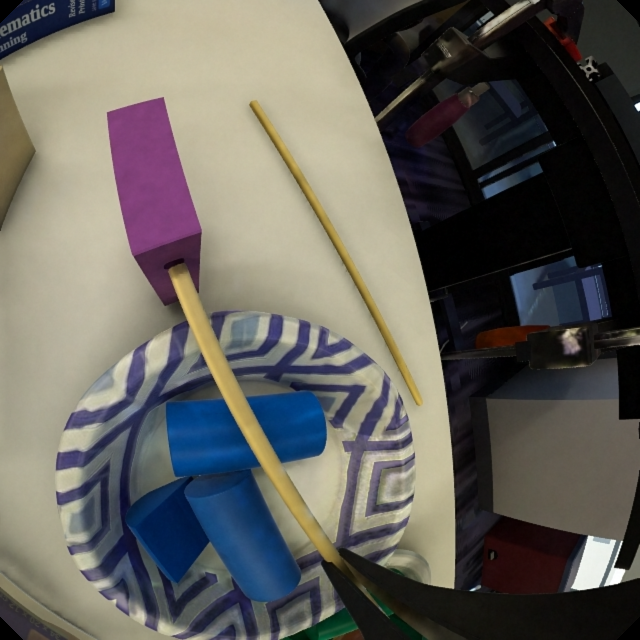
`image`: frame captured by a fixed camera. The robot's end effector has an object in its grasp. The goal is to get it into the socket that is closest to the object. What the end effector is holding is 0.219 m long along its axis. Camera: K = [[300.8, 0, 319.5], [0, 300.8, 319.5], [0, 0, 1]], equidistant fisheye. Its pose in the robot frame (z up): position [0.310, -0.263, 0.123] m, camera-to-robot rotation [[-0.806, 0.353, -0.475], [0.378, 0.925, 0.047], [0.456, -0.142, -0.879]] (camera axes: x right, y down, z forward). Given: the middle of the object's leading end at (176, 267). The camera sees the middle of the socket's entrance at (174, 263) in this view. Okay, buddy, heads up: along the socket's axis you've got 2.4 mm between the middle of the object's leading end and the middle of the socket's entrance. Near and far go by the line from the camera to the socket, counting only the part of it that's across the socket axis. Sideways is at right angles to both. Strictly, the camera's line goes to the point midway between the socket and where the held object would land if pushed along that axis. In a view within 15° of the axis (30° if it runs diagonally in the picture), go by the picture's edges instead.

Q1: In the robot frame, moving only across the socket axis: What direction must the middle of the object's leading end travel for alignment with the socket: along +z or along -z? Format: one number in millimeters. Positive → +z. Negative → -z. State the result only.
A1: -3.8
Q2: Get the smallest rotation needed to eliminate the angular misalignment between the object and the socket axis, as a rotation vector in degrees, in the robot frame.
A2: [-2, 0, -2]
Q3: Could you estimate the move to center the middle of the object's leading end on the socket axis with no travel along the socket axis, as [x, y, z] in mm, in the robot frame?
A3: [0.0, 0.0, -3.8]
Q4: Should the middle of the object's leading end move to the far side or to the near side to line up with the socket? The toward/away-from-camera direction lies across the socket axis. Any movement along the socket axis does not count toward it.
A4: Far side
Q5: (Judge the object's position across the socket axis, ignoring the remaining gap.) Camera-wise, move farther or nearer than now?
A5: Farther
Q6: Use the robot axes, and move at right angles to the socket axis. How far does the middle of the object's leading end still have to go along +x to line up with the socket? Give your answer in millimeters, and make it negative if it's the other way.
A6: 0.0
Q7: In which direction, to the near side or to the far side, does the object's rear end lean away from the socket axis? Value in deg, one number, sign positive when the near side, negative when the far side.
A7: 2
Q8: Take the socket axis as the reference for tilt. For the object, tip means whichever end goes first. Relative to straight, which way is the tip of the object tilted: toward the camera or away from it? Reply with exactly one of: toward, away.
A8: away
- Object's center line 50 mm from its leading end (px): (257, 441)
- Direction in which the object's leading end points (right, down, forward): [-0.42, -0.91, -0.04]
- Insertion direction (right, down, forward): [-0.38, -0.92, -0.05]
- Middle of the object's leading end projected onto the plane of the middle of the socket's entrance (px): (174, 259)
